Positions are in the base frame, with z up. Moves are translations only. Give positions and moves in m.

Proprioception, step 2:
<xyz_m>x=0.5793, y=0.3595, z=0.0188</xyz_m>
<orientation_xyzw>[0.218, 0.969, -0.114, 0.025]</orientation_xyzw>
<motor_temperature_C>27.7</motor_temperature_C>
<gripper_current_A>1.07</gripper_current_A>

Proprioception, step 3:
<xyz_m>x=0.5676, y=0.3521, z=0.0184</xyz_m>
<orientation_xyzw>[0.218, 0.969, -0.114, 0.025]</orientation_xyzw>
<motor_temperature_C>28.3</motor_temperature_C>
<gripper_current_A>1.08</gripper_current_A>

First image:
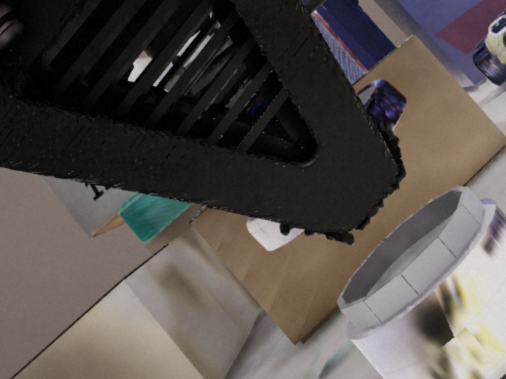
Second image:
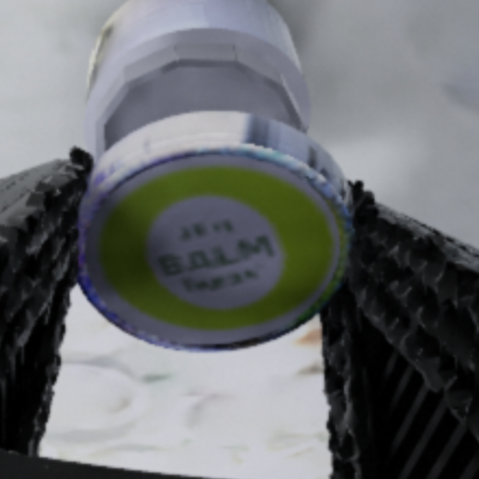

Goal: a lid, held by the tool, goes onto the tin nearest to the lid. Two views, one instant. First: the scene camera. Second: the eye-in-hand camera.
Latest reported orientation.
[0.218, 0.969, -0.114, 0.025]
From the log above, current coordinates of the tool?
x=0.5676, y=0.3521, z=0.0184
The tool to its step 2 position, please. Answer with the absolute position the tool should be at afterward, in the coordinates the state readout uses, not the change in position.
x=0.5793, y=0.3595, z=0.0188
